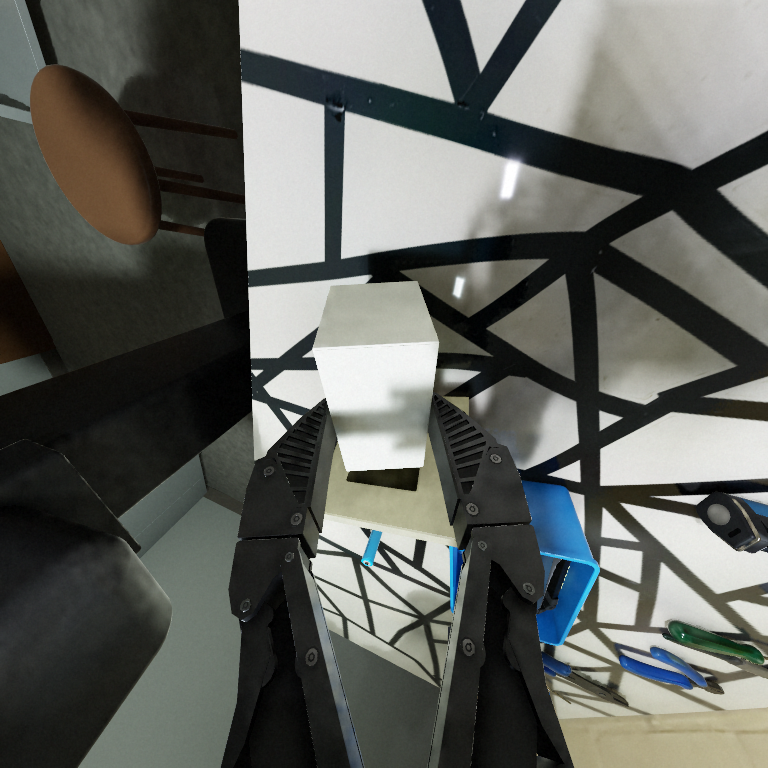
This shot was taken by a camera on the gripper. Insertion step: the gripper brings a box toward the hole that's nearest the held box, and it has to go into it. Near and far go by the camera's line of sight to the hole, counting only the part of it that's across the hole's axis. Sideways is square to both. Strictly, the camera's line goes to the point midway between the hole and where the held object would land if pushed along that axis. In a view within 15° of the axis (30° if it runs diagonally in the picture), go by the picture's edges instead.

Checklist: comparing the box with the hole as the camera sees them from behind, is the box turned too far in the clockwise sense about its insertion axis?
No
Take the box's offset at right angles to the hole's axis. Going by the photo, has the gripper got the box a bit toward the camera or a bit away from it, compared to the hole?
A bit away from the camera, 2.5 mm.
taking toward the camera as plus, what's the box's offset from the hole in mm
-2.5 mm
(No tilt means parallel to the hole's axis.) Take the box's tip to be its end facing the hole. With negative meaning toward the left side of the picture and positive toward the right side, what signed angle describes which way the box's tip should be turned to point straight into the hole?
+13°
